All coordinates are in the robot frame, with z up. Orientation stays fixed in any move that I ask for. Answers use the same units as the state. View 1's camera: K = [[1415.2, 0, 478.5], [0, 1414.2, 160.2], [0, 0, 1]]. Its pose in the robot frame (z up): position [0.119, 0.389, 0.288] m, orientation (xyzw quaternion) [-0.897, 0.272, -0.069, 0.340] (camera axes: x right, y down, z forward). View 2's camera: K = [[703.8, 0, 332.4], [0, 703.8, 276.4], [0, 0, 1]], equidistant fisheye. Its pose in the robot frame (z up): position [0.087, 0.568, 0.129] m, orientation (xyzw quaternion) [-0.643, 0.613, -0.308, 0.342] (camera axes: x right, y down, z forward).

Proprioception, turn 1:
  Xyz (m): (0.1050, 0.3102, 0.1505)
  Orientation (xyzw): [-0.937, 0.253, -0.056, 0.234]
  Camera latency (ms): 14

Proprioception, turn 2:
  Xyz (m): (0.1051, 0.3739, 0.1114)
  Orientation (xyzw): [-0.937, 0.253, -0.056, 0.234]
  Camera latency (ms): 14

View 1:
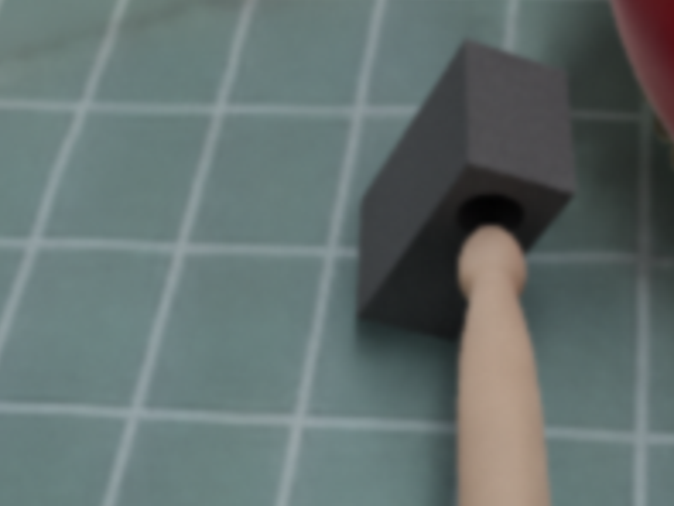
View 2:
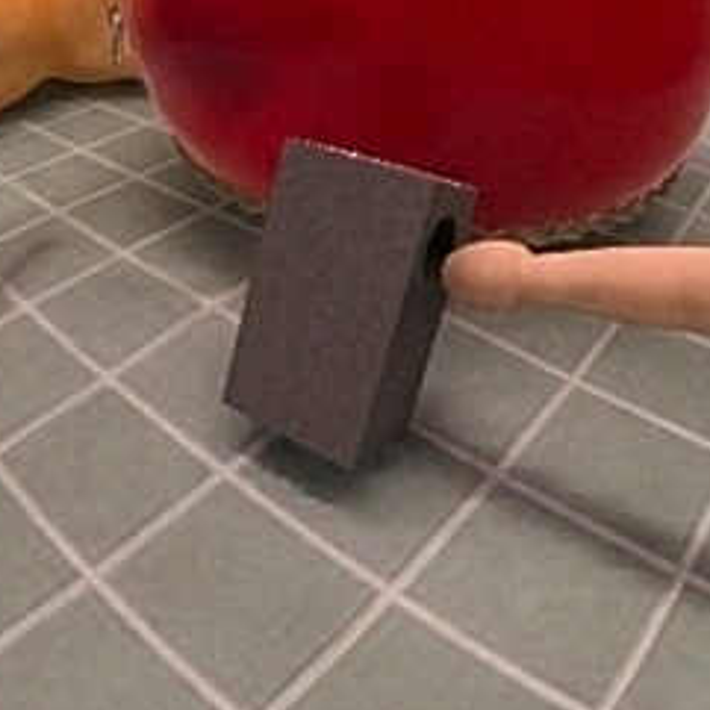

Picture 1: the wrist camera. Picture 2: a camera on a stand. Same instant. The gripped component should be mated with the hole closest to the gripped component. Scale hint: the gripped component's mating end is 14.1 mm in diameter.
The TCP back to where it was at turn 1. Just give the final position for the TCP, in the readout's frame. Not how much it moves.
(0.1050, 0.3102, 0.1505)
